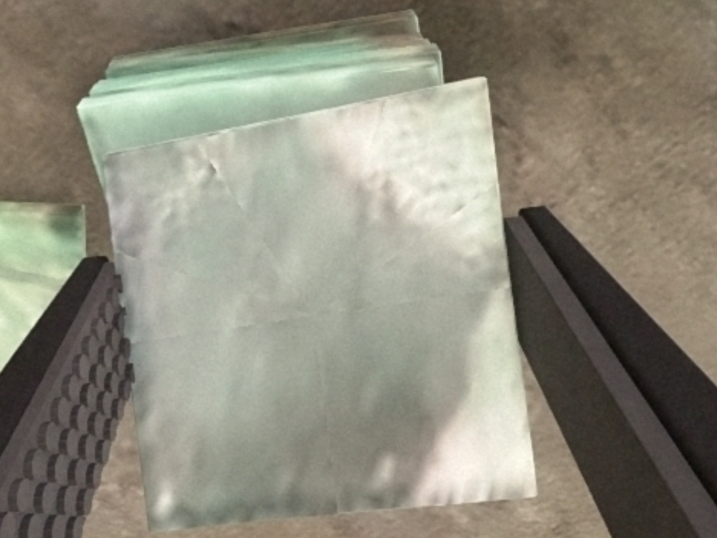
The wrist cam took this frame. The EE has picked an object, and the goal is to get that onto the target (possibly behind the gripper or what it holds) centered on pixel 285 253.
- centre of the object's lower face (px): [313, 303]
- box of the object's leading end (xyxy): [103, 80, 535, 520]
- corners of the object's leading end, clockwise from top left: [103, 127], [481, 80], [535, 491], [153, 520]
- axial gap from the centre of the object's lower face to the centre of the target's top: 13.5 mm
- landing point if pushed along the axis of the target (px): [311, 253]
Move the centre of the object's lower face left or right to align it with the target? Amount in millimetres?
left, 4.7 mm
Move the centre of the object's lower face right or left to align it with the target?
left
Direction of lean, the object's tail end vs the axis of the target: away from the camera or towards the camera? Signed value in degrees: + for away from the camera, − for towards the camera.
-21
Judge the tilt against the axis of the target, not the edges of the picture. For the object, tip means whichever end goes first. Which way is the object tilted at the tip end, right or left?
Right
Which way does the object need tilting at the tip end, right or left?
Left
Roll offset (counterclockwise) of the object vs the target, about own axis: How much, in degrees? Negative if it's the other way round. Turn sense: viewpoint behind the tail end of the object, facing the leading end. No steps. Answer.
-1
